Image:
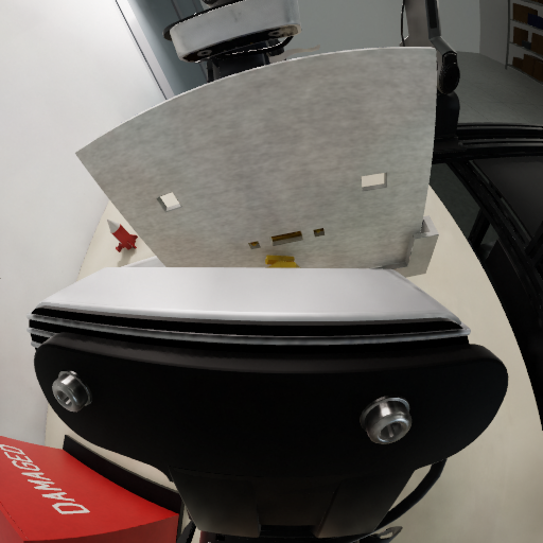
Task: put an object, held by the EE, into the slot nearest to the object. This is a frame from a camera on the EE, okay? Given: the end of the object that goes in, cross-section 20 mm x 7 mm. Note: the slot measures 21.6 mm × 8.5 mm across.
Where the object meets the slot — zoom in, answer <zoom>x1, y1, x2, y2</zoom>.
<zoom>240, 200, 350, 310</zoom>
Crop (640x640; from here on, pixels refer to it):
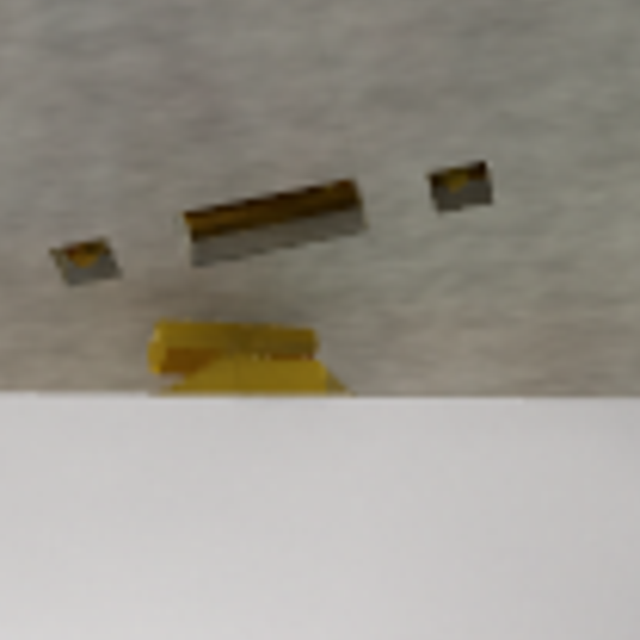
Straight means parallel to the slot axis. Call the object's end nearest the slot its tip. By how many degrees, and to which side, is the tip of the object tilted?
5.7° to the left
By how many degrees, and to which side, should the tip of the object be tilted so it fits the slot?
5.7° to the right
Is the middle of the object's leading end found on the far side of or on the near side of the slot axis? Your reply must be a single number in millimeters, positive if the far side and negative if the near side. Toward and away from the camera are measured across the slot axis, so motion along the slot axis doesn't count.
10.9
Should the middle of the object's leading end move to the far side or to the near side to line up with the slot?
near side
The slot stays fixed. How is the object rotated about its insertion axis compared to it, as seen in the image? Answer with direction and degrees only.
clockwise 27.6 degrees
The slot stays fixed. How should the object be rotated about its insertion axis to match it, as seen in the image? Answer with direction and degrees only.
counterclockwise 27.6 degrees
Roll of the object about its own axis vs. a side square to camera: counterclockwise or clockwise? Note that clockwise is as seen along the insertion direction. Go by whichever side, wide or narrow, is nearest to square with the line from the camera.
clockwise
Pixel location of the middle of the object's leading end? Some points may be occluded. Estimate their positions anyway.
(231, 336)
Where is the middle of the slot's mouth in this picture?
(270, 225)
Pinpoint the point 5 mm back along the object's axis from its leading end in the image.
(236, 368)
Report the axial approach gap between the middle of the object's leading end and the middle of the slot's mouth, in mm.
7.6
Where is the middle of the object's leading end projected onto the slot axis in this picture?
(274, 272)
